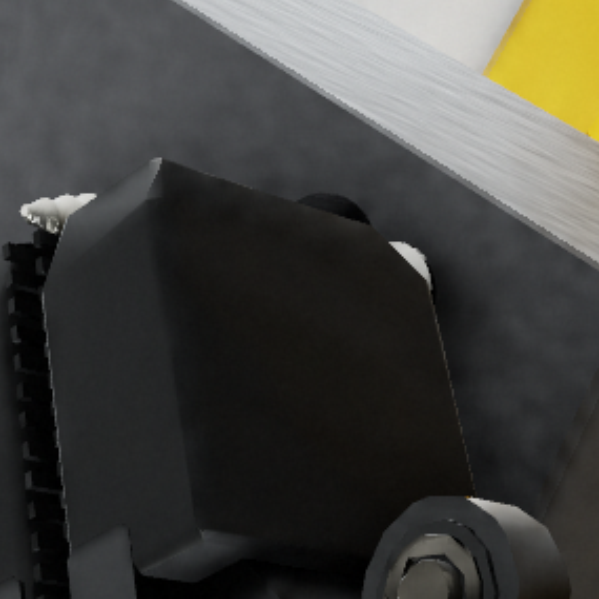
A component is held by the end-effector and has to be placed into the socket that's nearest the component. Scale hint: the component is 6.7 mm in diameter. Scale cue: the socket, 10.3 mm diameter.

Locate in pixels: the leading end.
x=391, y=303
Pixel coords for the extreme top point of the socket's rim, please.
x=331, y=192
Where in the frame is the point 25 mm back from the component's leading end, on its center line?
x=30, y=212
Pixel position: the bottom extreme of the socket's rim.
x=298, y=373
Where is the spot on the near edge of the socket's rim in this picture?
x=379, y=294
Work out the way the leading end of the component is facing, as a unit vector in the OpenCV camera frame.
[0.67, 0.21, 0.71]
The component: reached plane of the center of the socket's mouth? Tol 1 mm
yes
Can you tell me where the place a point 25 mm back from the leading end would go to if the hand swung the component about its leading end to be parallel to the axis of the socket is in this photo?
x=22, y=238
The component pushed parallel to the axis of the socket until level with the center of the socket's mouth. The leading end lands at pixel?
x=395, y=304
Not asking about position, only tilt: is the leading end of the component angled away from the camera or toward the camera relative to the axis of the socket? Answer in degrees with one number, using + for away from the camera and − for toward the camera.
0.4
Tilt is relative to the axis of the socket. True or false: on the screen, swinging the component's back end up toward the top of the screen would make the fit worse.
True
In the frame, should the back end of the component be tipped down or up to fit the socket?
down
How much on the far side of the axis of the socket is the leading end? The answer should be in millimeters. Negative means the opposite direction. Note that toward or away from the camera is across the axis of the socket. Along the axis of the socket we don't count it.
-6.4
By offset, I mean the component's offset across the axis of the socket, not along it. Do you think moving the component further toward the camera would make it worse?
Yes
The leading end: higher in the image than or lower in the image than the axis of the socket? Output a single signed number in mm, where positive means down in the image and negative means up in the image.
0.4
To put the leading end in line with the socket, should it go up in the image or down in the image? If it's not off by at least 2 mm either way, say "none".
none
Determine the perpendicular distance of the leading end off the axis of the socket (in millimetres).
6.4 mm
